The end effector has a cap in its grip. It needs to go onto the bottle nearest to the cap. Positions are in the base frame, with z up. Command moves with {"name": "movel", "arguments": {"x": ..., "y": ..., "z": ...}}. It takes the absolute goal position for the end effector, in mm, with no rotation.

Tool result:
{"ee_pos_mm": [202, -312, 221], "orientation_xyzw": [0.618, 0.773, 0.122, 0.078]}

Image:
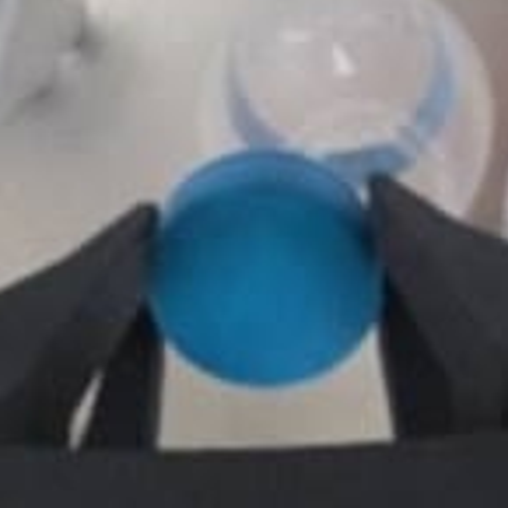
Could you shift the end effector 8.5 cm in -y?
{"name": "movel", "arguments": {"x": 202, "y": -397, "z": 221}}
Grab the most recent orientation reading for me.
[0.618, 0.773, 0.122, 0.078]
